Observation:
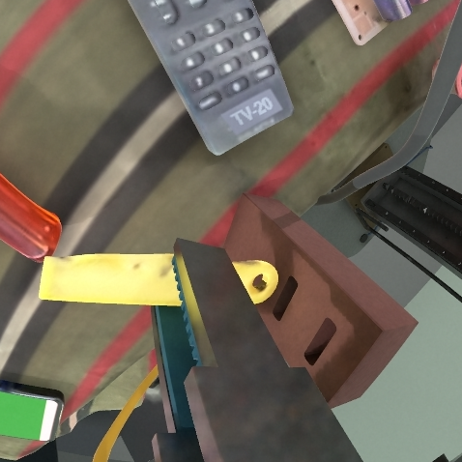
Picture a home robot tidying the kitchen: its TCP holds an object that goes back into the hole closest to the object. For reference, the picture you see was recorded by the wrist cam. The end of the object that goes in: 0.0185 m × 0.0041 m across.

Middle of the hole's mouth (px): (284, 299)
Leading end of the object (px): (275, 283)
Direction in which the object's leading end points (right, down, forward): [0.78, 0.08, 0.62]
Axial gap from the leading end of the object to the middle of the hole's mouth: 4.9 mm
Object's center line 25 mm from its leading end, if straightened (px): (221, 282)
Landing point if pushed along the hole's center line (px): (284, 283)
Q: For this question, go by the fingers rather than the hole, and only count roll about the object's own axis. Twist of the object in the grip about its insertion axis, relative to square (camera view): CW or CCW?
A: CCW
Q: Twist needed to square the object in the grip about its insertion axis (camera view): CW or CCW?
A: CW
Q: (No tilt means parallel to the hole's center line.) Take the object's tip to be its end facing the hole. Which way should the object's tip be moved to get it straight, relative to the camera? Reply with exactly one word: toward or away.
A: toward
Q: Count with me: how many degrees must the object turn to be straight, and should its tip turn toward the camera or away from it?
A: 5 degrees, toward the camera.
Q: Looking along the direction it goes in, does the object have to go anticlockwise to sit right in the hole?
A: No
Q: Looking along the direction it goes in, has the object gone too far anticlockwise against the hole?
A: Yes
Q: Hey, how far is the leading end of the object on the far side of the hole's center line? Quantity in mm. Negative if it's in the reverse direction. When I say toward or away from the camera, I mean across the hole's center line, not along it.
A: 0.2
